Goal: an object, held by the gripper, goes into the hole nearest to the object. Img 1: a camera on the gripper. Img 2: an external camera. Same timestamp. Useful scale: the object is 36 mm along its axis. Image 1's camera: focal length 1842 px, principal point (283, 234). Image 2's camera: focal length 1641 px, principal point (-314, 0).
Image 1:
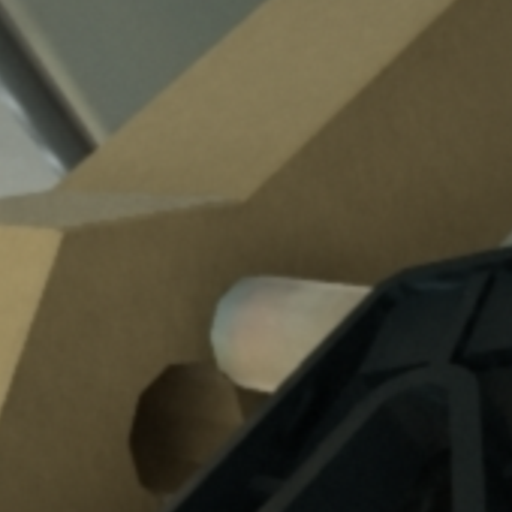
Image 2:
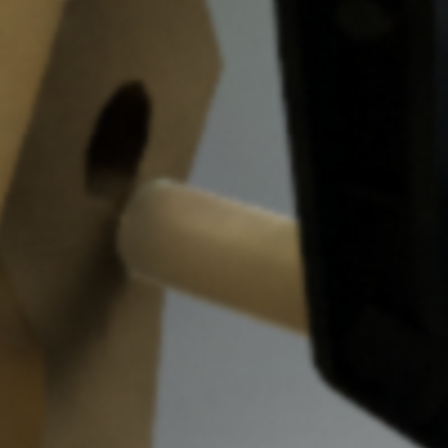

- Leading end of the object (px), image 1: (247, 329)
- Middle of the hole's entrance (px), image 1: (187, 433)
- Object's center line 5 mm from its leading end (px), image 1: (298, 337)
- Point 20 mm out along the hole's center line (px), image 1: (413, 477)
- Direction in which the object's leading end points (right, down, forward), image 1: [-0.66, -0.06, 0.75]
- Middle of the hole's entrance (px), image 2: (118, 144)
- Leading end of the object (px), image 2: (137, 223)
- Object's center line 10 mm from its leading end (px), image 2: (269, 267)
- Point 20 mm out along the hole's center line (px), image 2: (408, 234)
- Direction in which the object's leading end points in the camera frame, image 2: [-0.73, -0.21, 0.65]
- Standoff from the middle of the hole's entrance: 0.0005 m
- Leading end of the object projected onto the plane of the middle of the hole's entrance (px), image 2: (130, 221)
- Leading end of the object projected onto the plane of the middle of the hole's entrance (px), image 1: (241, 329)
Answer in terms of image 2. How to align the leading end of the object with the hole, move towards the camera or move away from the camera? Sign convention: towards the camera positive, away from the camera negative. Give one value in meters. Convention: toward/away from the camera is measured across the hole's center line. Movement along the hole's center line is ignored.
+0.0060
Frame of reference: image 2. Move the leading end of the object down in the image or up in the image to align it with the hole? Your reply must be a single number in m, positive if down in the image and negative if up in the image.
-0.0050
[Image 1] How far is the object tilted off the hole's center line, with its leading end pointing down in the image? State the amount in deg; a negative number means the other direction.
-1
